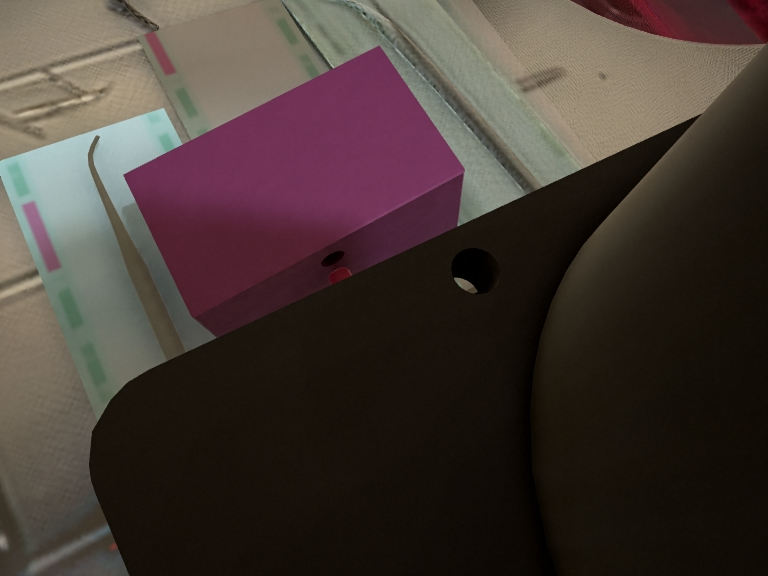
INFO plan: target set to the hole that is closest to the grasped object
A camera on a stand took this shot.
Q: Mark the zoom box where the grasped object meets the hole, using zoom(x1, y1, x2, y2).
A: zoom(290, 230, 390, 330)
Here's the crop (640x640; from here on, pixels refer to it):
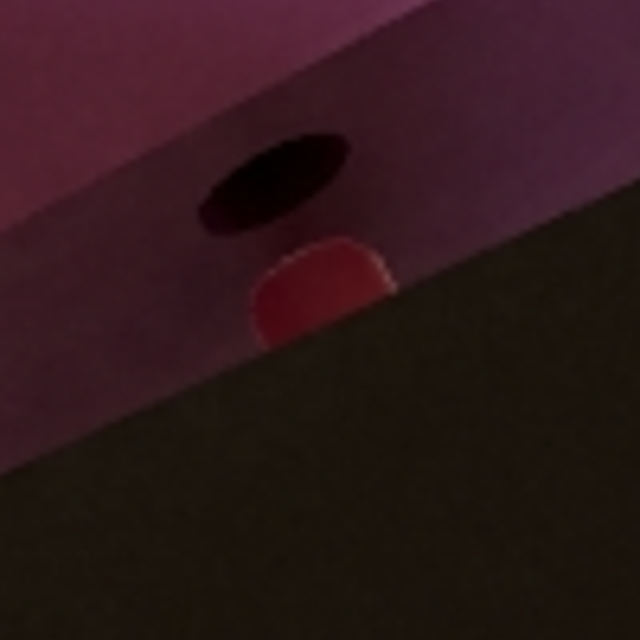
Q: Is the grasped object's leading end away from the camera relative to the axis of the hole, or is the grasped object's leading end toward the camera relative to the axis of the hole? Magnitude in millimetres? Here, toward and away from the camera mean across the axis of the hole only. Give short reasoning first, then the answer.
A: Leading end at (303, 272), hole at (273, 184)
Gap along the axis ≈ 1.6 mm
Pushed straight in, it lands at (283, 238)
Its miss has a component of 52.1 px away from the camera
Scale that way ≈ 9.9 px/mm
Offset = 52.1 / 9.9 = 5.3 mm
So: away, 5.3 mm
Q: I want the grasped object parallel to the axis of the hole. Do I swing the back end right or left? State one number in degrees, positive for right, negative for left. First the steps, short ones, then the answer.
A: Leading end at (303, 272)
10 mm back along its center line: (432, 488)
If it were straight, that would be at (428, 490)
The difference has a component of 4.1 px right
At about 26.87 px/mm, that's 4.1 / 26.87 = 0.2 mm
Its back end leans asin(0.2 / 10) = 1° that way, so its leading end points left
So: -1
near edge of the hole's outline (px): (256, 154)
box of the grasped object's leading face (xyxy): [240, 230, 365, 314]
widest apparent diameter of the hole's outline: 176 px
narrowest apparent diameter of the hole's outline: 65 px
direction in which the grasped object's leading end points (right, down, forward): [-0.50, -0.81, 0.29]
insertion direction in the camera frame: [-0.49, -0.82, 0.30]
